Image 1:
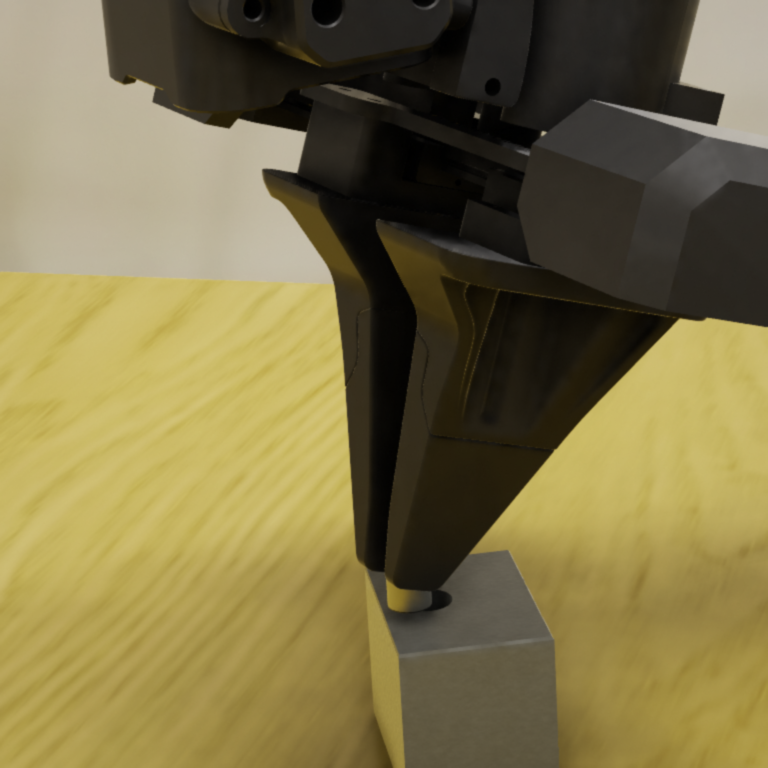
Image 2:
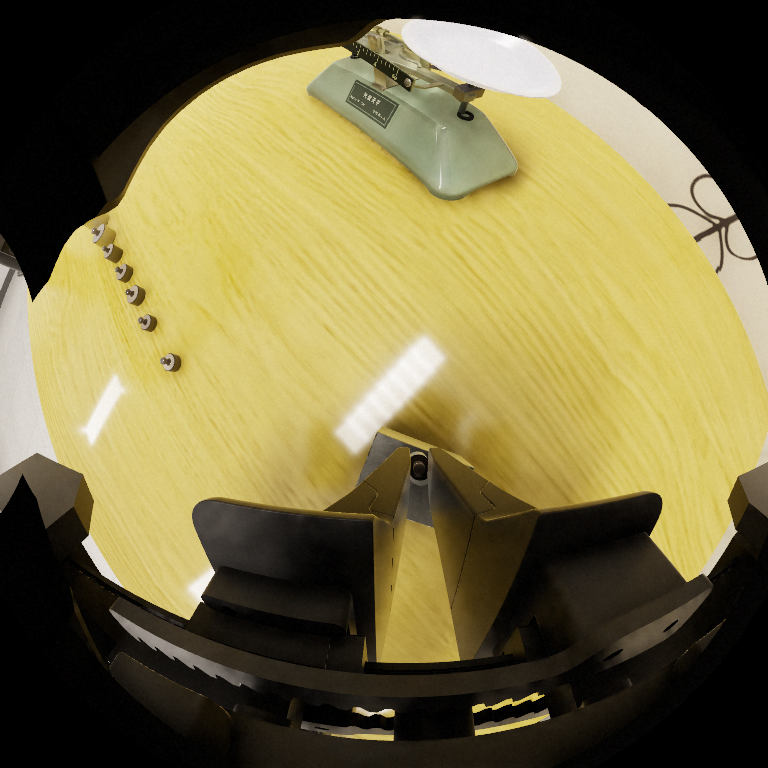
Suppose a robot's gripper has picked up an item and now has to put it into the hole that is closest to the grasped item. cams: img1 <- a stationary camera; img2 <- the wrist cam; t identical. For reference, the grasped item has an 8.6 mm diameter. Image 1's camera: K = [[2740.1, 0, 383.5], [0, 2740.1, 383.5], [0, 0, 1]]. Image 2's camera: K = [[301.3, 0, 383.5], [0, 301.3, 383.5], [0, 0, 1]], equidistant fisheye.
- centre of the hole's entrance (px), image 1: x=426, y=600
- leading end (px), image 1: x=409, y=605
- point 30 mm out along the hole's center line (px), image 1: x=418, y=457
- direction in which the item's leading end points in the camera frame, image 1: [0.05, 0.95, 0.32]
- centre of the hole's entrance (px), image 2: x=421, y=473
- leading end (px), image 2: x=417, y=462
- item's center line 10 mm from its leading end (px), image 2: x=418, y=467
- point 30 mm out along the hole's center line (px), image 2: x=427, y=494
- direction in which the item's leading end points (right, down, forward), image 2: [0.04, 0.06, 1.00]
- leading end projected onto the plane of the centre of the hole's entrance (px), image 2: x=416, y=461
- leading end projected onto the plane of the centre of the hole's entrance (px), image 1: x=410, y=610

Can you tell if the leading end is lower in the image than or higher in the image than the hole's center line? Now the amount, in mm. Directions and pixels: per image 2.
4.9 mm higher

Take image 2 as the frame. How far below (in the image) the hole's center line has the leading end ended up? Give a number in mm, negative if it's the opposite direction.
-4.9

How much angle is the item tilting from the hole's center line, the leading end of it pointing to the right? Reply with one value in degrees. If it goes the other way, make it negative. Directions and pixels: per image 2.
-1
